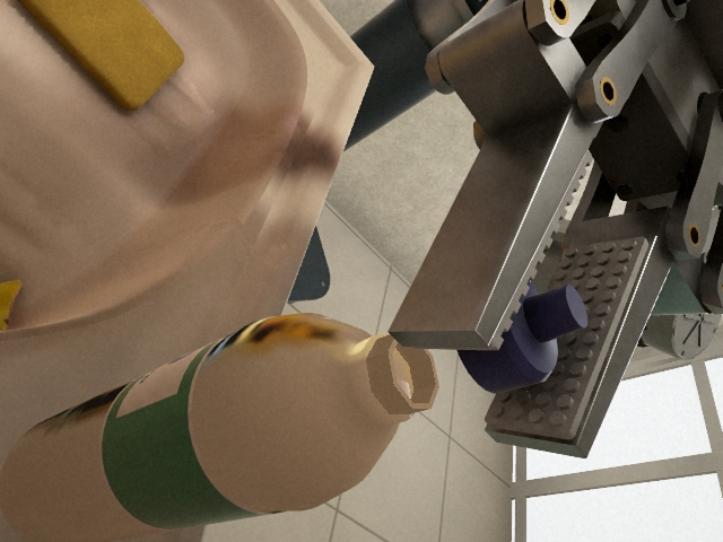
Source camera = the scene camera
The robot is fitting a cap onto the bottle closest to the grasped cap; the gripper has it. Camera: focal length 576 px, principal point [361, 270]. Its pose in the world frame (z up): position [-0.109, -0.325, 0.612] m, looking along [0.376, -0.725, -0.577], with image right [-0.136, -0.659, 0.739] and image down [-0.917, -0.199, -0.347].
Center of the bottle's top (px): [414, 369]
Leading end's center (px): [482, 337]
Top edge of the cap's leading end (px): [463, 284]
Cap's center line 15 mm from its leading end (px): [544, 316]
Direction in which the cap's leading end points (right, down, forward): [-0.73, 0.35, 0.59]
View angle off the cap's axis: 63°
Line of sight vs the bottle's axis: 56°
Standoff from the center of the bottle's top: 0.0195 m
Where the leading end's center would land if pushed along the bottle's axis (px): [412, 360]

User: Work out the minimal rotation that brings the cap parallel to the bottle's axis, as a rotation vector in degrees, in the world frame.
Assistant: [1, 0, 0]

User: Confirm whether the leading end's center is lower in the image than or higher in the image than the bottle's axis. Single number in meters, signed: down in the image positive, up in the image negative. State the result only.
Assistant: -0.0023

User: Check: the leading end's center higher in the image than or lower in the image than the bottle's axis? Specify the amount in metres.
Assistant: Higher, 0.0023 m

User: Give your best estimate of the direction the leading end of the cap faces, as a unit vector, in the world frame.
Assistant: [0.00, -0.01, -1.00]

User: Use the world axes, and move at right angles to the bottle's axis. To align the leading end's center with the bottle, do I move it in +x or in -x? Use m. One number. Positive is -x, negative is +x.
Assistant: 0.0023

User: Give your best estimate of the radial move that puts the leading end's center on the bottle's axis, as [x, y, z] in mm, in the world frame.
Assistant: [-2.3, -0.2, 0.0]

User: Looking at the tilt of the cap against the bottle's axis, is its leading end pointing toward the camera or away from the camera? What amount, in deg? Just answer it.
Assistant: Away, 1°
